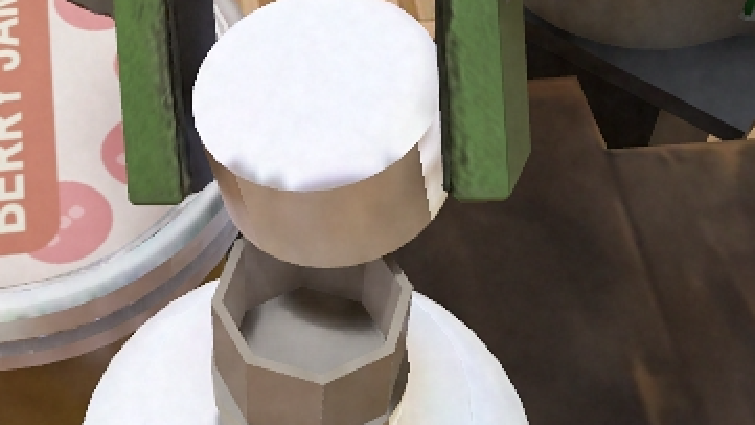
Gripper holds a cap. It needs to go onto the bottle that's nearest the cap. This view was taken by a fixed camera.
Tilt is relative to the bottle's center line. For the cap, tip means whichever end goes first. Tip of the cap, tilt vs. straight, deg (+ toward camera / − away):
-3°
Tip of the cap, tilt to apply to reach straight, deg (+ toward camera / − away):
3°
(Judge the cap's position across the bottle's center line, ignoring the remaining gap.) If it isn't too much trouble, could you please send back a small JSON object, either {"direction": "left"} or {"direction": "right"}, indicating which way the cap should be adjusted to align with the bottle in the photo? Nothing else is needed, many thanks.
{"direction": "left"}
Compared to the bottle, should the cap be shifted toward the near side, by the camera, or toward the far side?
Toward the near side, 17.1 mm.
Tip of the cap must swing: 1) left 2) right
1
